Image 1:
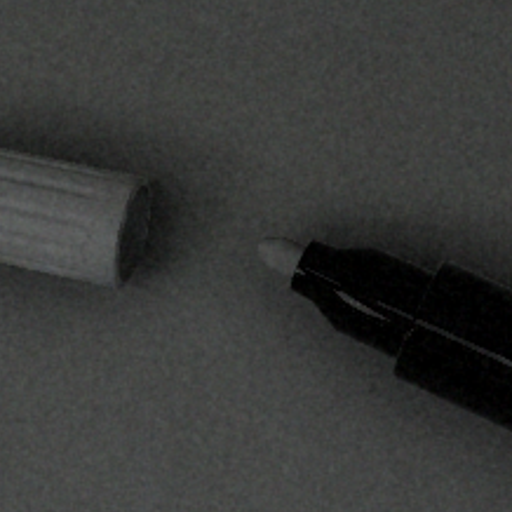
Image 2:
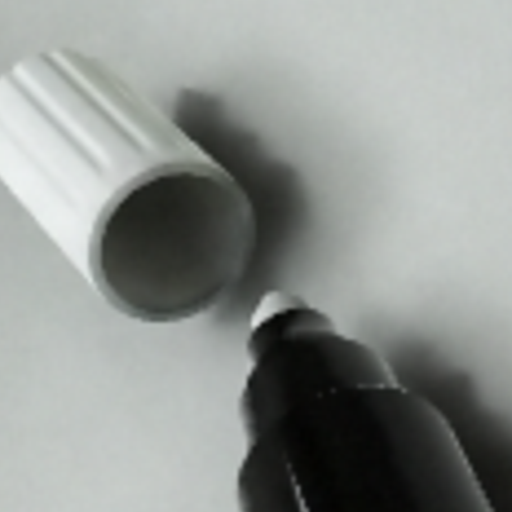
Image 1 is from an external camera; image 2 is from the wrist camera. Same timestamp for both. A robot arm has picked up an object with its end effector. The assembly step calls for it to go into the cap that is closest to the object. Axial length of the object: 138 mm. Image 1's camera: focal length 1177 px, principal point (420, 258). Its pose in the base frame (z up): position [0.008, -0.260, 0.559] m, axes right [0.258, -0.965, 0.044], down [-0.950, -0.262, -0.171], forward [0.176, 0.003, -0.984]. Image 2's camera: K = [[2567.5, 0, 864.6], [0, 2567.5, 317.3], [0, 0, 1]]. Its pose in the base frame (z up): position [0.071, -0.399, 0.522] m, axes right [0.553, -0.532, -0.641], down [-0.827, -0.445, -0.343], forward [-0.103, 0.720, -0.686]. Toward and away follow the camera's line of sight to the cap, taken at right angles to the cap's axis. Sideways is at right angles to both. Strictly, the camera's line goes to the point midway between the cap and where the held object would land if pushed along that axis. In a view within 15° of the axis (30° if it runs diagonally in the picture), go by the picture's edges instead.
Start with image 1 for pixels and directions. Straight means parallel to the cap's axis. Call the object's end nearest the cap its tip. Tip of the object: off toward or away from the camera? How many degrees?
Away, 5°
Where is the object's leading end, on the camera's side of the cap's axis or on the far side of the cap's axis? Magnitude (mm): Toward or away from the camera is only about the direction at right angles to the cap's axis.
1.6 mm to the far side
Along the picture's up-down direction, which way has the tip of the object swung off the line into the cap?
Upward
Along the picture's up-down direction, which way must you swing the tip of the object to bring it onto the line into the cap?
Downward
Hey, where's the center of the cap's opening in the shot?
(134, 233)
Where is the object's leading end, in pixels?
(257, 243)
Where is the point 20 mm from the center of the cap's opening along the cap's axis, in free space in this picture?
(301, 269)
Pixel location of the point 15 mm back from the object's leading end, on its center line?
(371, 296)
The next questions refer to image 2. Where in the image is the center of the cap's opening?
(174, 244)
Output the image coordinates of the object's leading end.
(273, 299)
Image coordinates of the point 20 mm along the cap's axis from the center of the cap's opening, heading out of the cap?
(277, 350)
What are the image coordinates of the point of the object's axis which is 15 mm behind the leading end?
(324, 420)
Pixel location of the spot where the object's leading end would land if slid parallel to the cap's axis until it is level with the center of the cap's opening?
(201, 227)
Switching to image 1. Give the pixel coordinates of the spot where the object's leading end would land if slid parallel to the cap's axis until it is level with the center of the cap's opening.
(140, 219)
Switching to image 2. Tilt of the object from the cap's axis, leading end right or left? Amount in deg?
13° right
